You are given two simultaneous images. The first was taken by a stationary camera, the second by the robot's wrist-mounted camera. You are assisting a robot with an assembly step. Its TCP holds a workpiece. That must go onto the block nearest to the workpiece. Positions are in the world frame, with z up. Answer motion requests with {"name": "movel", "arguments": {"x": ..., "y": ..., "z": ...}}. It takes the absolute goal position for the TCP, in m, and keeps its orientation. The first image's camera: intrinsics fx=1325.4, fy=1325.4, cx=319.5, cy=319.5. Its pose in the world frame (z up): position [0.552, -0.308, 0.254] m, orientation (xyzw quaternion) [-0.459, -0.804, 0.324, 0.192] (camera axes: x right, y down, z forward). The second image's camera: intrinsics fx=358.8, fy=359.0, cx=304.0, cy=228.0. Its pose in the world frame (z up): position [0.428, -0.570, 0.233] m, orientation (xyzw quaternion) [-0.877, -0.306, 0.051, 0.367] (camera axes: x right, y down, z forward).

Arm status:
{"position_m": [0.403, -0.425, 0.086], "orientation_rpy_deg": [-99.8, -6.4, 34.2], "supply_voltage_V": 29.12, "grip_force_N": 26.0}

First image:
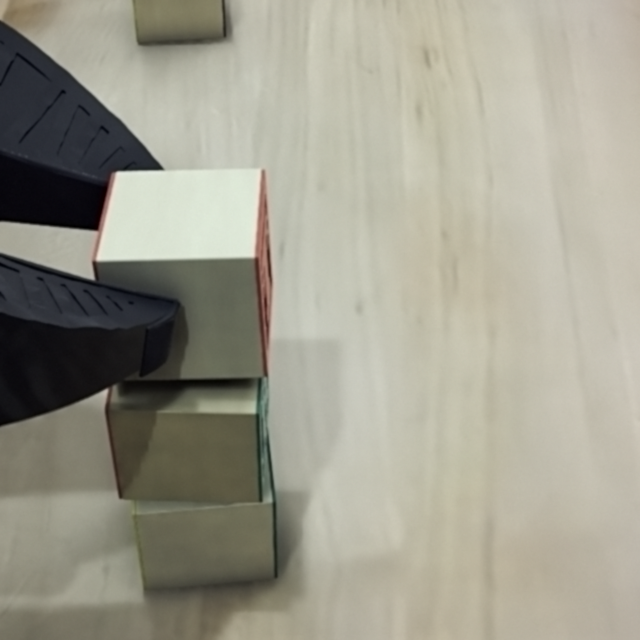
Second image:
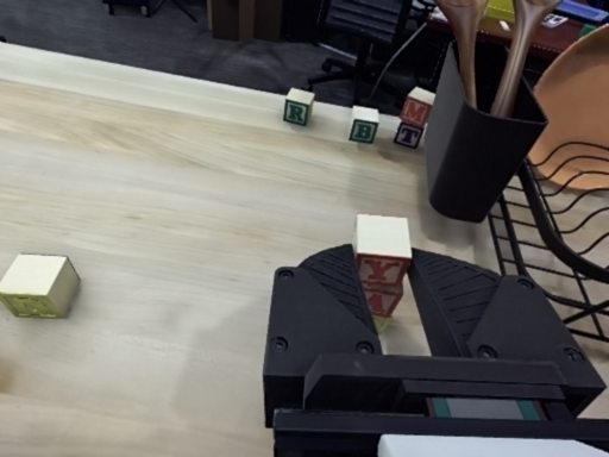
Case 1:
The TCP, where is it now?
[0.403, -0.425, 0.086]
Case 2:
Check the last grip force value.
26.0 N
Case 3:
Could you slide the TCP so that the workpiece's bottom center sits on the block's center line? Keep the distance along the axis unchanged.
{"name": "movel", "arguments": {"x": 0.407, "y": -0.424, "z": 0.086}}
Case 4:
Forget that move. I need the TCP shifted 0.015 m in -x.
{"name": "movel", "arguments": {"x": 0.388, "y": -0.425, "z": 0.086}}
